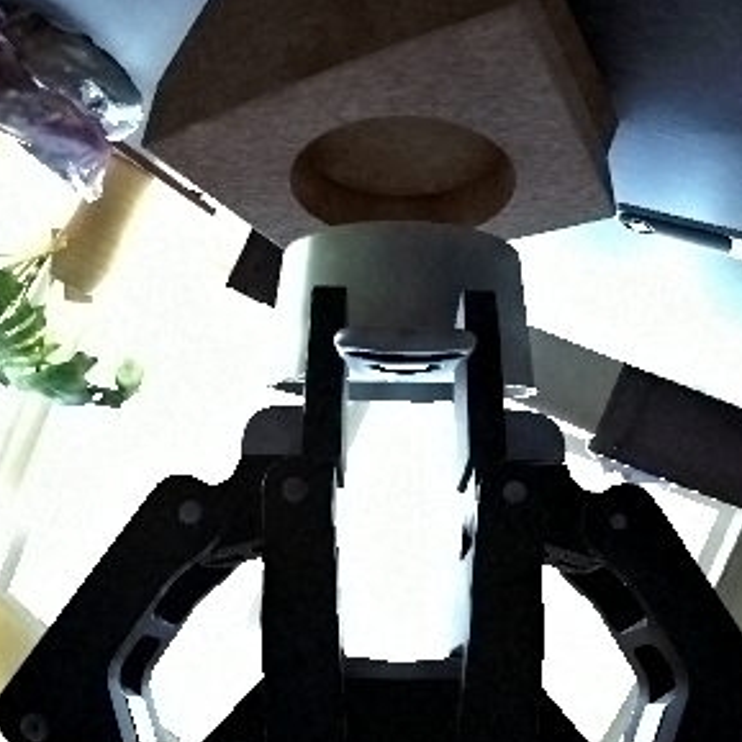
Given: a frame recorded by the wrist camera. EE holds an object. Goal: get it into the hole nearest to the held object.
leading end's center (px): (401, 257)
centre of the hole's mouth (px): (402, 187)
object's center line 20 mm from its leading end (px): (400, 316)
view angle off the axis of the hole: 57 degrees
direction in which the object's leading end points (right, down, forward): [0.03, -0.95, 0.30]
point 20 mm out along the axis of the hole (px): (402, 235)
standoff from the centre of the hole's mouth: 33 mm
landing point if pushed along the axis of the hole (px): (402, 174)
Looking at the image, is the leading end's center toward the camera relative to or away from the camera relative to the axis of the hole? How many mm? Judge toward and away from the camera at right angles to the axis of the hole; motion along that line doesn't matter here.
toward, 8 mm
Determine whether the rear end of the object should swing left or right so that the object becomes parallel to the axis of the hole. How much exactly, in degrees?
0 degrees
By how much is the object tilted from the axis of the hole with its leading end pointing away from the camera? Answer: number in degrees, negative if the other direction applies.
-11
